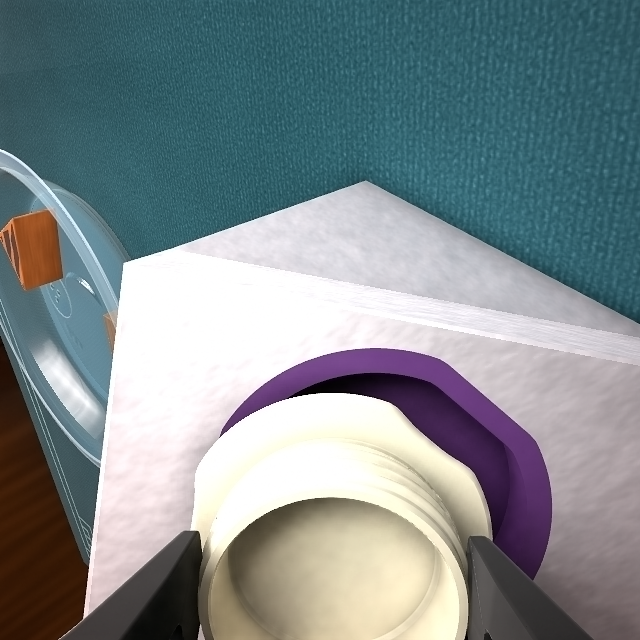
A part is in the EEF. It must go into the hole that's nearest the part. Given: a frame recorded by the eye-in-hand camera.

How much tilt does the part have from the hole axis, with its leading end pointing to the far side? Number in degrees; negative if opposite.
0
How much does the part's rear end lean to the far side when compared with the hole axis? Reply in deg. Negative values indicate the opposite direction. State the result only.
0
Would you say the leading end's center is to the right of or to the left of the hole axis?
Left
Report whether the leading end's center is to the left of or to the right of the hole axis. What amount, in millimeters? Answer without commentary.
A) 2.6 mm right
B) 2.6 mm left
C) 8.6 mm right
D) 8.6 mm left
D
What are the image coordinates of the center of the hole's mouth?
(373,517)
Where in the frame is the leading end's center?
(334,537)
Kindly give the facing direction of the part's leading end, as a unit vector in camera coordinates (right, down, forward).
[0.03, -0.20, 0.98]
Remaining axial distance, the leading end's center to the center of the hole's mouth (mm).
7.3 mm
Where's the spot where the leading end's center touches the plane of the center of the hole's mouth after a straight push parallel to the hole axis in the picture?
(334,518)
